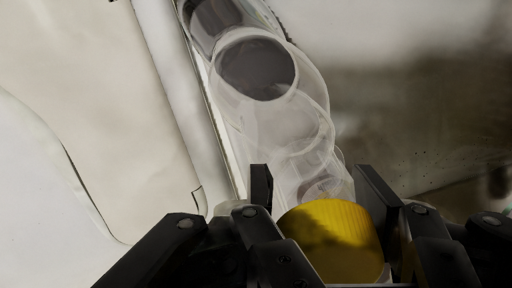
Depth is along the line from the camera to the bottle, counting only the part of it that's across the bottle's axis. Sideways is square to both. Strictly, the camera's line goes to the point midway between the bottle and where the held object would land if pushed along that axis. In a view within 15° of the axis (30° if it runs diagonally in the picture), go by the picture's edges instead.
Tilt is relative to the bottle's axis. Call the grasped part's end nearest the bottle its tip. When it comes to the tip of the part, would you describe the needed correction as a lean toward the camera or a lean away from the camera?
Away
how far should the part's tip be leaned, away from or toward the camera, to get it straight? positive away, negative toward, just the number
+2.8°
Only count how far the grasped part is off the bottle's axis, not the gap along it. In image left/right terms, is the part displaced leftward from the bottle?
Yes
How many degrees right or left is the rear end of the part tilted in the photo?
10.6° left.
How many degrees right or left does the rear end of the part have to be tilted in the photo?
10.6° right.
